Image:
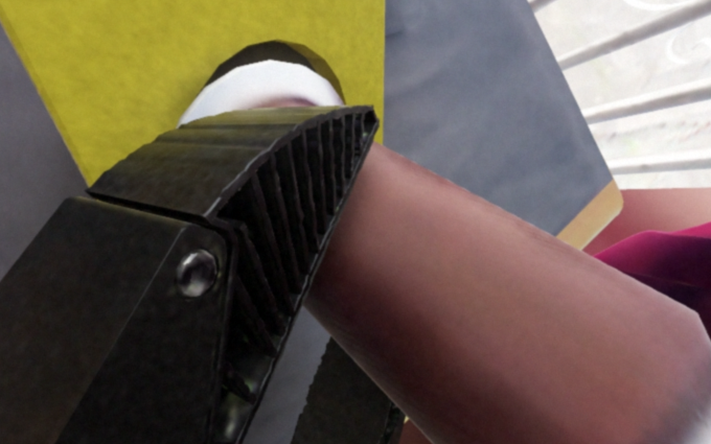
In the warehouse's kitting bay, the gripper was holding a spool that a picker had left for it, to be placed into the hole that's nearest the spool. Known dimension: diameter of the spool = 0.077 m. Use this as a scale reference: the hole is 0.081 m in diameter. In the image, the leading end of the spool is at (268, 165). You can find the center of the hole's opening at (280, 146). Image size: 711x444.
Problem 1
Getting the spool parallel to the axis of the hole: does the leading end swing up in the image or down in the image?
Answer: Down

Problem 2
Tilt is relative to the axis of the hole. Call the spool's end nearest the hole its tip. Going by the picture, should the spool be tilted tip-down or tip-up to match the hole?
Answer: tip-down

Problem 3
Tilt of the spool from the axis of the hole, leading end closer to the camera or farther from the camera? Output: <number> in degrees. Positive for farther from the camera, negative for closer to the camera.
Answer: +1.3

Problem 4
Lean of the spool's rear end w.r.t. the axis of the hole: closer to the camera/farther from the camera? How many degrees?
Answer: Closer, 1.3 degrees

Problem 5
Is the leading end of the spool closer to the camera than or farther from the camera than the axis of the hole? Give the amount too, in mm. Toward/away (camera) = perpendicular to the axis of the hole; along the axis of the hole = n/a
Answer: Closer, 6.9 mm

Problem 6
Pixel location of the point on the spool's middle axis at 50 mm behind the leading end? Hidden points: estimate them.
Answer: (354, 231)

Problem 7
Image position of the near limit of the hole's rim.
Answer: (193, 102)

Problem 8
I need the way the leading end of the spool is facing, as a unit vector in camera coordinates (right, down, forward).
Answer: [-0.59, -0.45, 0.67]

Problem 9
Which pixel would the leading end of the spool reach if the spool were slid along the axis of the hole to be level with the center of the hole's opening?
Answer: (259, 160)

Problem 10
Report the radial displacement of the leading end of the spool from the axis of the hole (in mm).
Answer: 11.2 mm
